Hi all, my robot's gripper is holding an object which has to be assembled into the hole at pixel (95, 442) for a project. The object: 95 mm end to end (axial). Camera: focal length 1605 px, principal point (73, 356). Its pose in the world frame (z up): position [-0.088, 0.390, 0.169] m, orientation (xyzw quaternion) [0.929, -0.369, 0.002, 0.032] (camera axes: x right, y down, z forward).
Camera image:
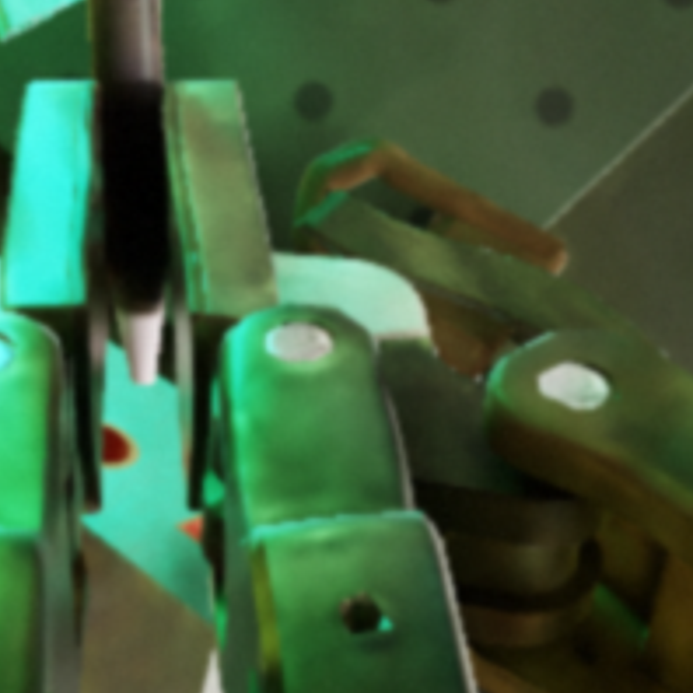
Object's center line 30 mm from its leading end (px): (127, 98)
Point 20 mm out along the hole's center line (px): (123, 283)
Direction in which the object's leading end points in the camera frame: [0.06, 0.91, 0.40]
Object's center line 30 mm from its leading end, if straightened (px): (193, 111)
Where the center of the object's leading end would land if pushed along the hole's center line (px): (123, 484)
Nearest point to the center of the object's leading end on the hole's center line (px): (112, 342)

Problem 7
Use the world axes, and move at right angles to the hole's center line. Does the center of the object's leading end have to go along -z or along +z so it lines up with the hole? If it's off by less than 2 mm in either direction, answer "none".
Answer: -z

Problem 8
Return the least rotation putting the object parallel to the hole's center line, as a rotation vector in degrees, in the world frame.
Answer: [8, -1, -11]

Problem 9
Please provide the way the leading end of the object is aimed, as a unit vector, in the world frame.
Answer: [-0.59, -0.73, -0.34]

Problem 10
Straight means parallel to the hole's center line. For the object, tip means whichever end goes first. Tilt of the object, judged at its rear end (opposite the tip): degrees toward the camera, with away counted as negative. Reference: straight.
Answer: -5°

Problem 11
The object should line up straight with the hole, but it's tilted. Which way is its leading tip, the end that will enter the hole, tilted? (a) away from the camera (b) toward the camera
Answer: b

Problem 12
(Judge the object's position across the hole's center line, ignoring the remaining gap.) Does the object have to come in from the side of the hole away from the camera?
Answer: No

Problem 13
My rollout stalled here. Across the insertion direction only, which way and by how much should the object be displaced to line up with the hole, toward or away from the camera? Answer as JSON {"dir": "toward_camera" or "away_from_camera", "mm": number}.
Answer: {"dir": "away_from_camera", "mm": 7}

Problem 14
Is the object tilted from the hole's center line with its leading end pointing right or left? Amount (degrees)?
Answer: Right, 12 degrees

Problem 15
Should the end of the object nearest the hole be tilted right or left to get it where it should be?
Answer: left
